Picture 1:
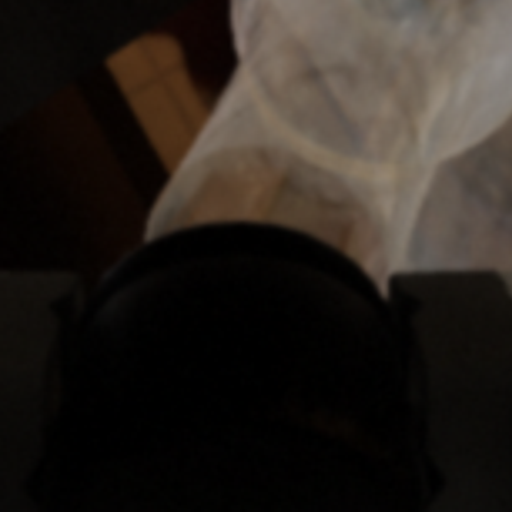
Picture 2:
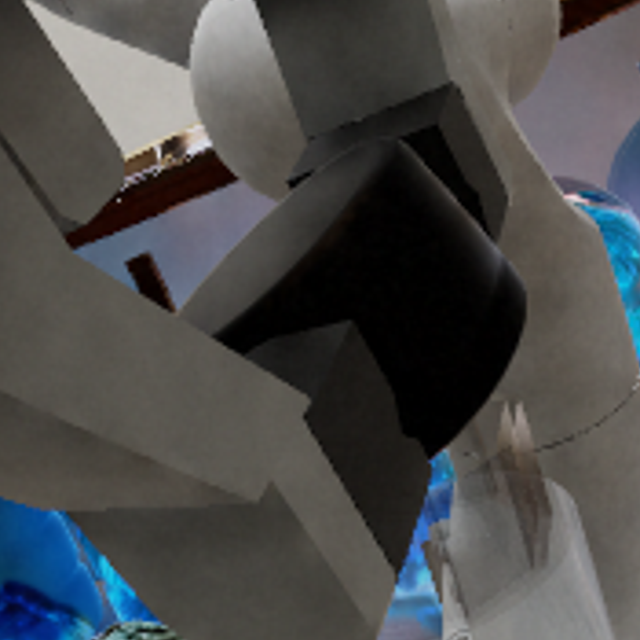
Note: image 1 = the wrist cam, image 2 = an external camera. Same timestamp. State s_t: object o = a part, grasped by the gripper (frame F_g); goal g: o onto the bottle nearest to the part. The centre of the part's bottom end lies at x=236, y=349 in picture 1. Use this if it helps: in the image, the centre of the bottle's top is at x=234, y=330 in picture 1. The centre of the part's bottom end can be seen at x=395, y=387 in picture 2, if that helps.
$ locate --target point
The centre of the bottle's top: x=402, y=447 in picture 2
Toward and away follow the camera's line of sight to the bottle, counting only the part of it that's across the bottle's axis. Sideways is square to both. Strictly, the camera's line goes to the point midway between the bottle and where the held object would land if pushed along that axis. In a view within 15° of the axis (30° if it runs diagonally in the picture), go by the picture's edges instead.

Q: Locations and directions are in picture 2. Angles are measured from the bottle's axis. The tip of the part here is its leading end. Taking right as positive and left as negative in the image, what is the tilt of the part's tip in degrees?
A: 20°

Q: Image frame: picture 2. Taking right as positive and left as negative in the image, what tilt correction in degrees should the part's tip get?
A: -20°
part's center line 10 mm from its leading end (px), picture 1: x=235, y=449
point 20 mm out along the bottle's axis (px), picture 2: x=329, y=257
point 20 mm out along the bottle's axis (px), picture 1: x=170, y=472
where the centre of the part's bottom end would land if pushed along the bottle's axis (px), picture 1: x=254, y=308

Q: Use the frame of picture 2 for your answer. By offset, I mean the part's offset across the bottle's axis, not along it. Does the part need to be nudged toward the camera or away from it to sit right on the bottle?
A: Away from it

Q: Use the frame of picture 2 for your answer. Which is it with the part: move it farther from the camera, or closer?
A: Move it farther from the camera, 3.1 mm.
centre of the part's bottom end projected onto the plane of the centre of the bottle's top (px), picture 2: x=419, y=454
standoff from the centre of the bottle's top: 0.71 cm
